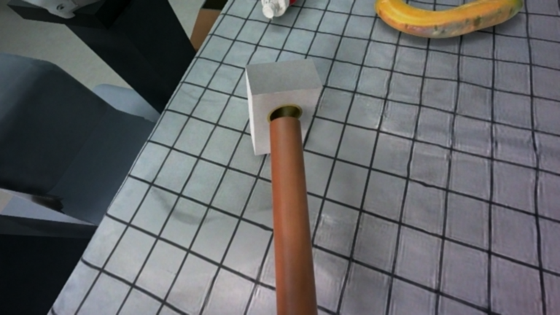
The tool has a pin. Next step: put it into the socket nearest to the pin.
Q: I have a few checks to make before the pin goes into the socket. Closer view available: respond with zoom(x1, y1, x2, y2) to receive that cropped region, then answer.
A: zoom(190, 70, 370, 250)
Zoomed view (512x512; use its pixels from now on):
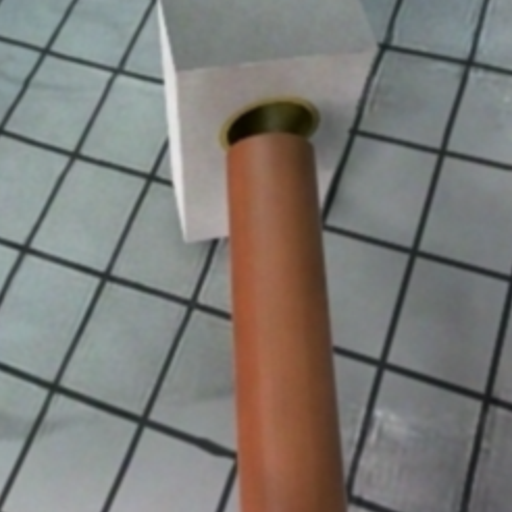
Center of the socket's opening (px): (270, 130)
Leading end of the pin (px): (270, 152)
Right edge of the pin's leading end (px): (314, 146)
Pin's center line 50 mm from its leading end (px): (281, 320)
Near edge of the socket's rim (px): (263, 104)
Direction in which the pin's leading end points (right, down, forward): [-0.05, -0.95, 0.32]
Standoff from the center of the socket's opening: 9.3 mm
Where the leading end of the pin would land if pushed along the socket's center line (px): (263, 126)

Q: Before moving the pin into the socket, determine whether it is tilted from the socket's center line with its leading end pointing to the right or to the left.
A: Right

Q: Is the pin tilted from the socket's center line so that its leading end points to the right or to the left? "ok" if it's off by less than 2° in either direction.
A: Right

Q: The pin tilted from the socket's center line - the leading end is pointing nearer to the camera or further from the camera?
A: Nearer

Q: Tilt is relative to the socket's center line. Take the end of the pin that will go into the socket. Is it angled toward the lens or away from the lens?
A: Toward the lens
